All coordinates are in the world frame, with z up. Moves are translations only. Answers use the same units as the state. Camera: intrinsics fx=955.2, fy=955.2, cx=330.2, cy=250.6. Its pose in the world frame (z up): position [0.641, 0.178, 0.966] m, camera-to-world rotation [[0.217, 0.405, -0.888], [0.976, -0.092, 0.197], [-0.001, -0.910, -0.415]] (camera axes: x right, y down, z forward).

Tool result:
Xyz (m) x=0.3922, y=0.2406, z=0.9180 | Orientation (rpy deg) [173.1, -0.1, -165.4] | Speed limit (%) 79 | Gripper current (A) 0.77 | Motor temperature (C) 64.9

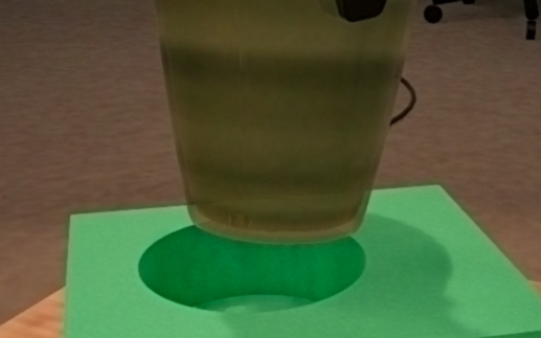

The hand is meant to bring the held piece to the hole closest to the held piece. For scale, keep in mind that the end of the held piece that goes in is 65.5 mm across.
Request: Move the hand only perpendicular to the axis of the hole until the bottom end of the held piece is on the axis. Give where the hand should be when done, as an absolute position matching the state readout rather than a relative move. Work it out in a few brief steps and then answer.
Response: Now at x=0.3922, y=0.2406, z=0.9180
Move by x=0.0071, y=-0.0085, z=0.0000
x: 0.3922 + 0.0071 = 0.3993
y: 0.2406 - 0.0085 = 0.2321
z: 0.9180 + 0.0000 = 0.9180
Answer: x=0.3993, y=0.2321, z=0.9180
